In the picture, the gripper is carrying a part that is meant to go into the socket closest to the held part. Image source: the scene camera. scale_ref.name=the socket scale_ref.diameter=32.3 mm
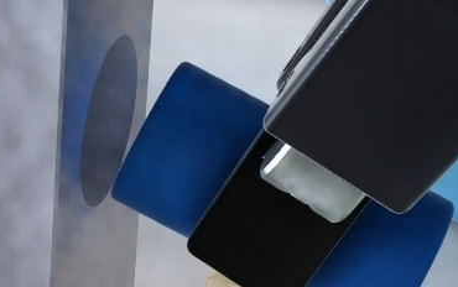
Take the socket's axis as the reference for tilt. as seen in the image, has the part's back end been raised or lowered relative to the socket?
it's been lowered.

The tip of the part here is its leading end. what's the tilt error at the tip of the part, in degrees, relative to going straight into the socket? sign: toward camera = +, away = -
+11°
